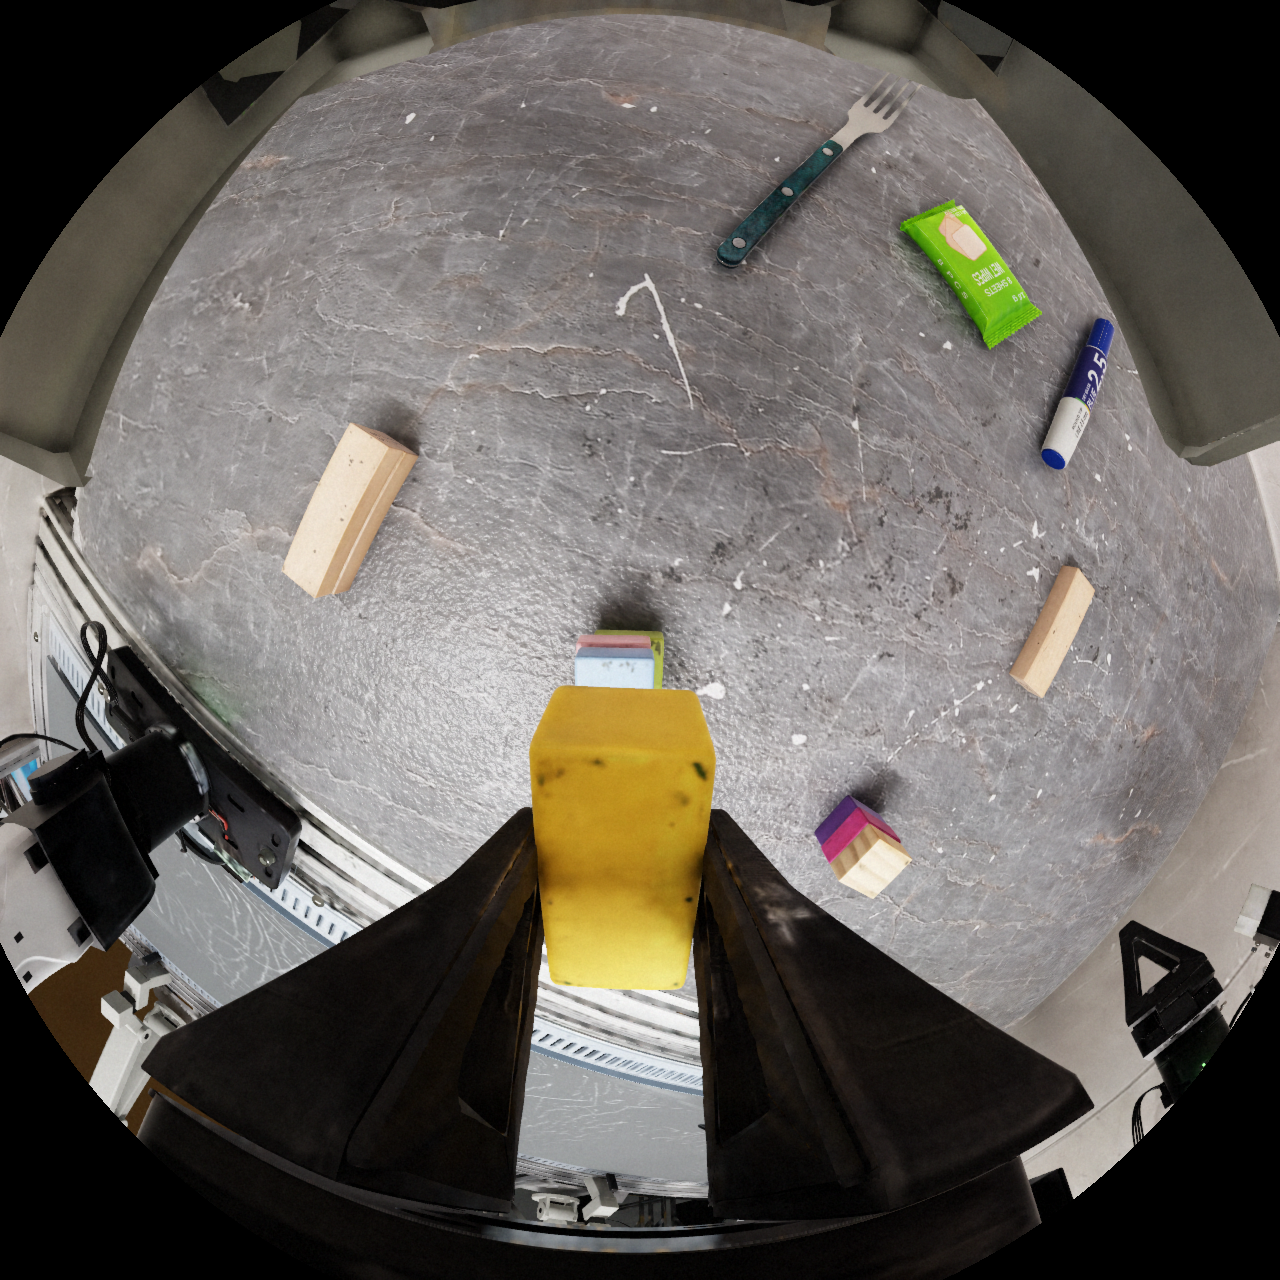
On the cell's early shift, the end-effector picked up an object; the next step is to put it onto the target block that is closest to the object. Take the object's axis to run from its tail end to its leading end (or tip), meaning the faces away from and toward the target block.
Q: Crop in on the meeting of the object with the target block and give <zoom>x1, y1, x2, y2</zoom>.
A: <zoom>430, 520, 940, 1030</zoom>
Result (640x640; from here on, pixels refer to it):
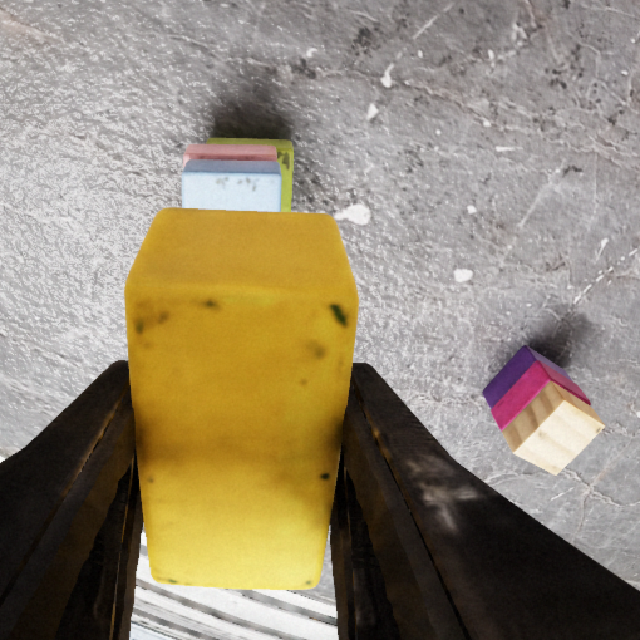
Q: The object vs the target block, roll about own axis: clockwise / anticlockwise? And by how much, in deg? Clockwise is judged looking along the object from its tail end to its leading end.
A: Clockwise, 1°
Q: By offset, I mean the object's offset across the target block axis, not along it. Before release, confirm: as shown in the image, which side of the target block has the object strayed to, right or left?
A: Right
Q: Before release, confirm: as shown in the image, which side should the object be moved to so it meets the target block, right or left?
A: Left
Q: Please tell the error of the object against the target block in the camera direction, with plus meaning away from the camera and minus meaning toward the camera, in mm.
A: -17 mm
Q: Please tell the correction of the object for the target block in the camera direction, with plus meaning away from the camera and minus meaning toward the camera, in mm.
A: +17 mm
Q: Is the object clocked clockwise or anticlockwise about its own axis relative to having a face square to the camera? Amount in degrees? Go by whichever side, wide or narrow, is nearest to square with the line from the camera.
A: Anticlockwise, 1°
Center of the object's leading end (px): [241, 361]
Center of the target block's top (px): [230, 270]
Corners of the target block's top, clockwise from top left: [180, 170], [282, 173], [275, 357], [184, 354]
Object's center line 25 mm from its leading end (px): [237, 454]
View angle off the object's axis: 33°
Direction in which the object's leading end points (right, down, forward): [-0.01, -0.23, 0.97]
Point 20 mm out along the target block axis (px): [227, 301]
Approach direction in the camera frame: [-0.01, -0.23, 0.97]
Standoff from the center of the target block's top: 74 mm
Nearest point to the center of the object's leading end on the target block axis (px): [215, 430]
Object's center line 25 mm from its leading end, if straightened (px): [238, 454]
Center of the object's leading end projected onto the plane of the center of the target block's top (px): [247, 220]
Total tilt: 0°
